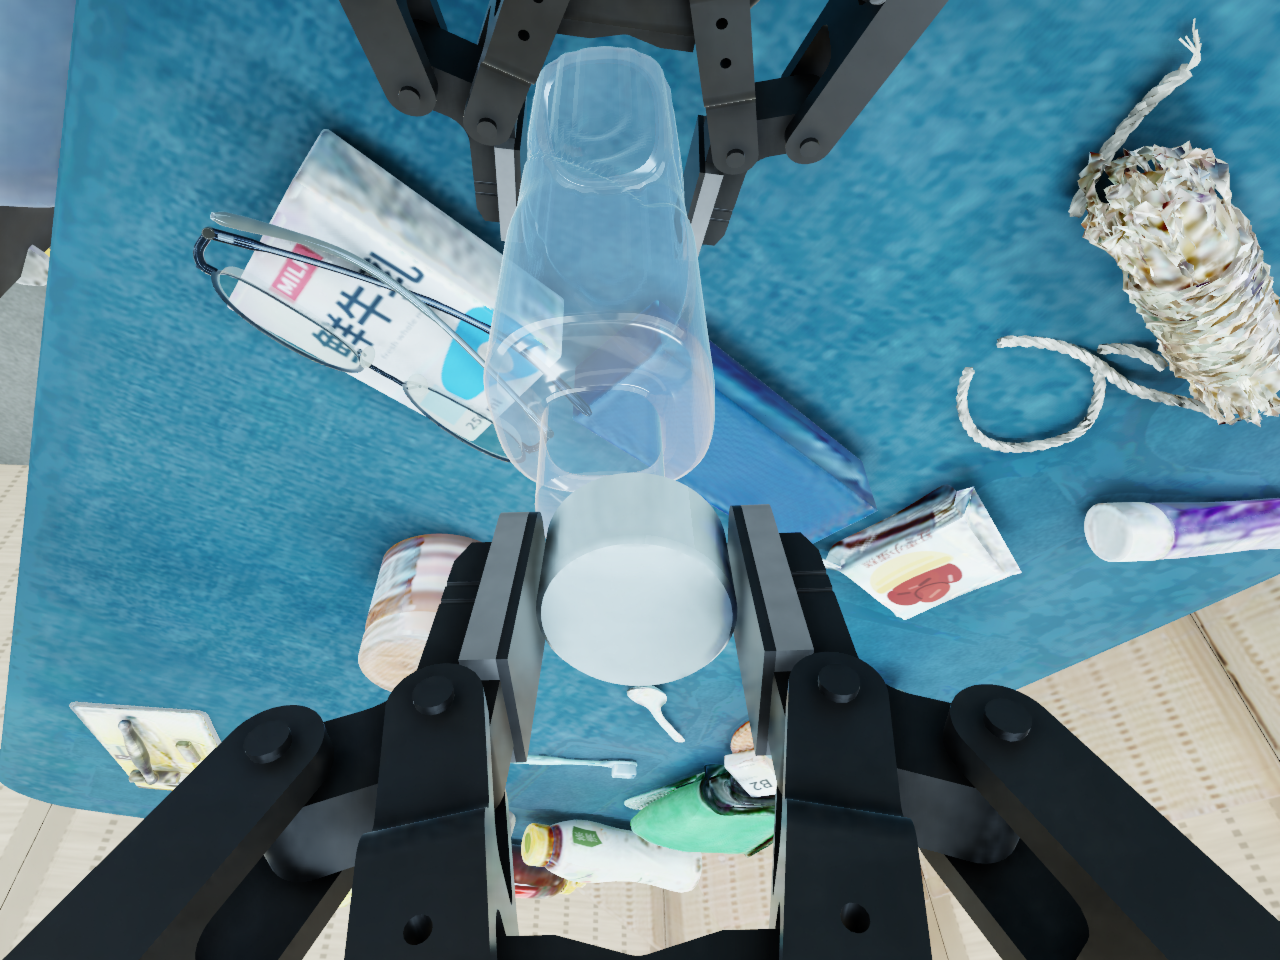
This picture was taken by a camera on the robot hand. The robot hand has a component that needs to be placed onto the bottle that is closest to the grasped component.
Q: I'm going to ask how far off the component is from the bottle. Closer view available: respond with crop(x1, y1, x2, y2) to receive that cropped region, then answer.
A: crop(440, 280, 810, 650)
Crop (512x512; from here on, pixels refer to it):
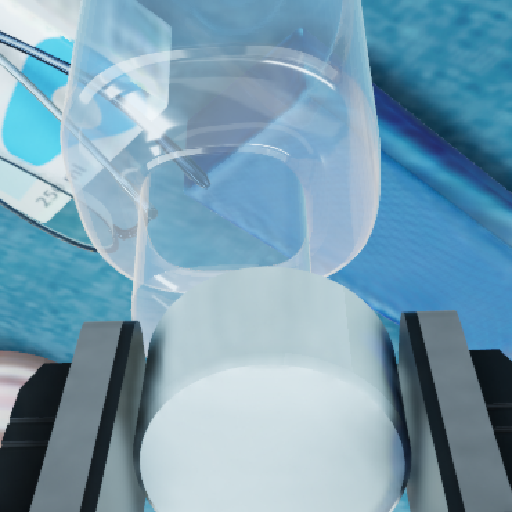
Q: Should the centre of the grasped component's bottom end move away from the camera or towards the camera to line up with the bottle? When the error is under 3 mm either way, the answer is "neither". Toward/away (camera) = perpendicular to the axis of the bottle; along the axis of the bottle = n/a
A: neither
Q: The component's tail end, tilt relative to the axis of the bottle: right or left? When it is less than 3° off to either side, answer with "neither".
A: neither
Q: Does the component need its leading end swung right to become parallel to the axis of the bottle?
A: No
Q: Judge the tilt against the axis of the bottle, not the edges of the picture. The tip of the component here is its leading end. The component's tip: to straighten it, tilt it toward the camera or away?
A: Toward, by 14.3°.
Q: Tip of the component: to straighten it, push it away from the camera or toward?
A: Toward
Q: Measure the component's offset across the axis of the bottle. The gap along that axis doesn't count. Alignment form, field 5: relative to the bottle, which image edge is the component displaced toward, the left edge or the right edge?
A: Right edge
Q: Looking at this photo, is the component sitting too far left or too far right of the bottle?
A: It's sitting too far right.
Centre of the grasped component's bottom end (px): [271, 373]
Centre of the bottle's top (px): [225, 328]
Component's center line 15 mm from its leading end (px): [271, 451]
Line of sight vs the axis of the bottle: 51.2°
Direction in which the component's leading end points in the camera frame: [0.00, -0.56, 0.83]
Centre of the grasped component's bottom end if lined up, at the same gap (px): [225, 372]
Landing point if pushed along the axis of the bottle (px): [270, 329]
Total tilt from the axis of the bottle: 14.4°
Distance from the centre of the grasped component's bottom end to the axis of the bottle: 6.3 mm
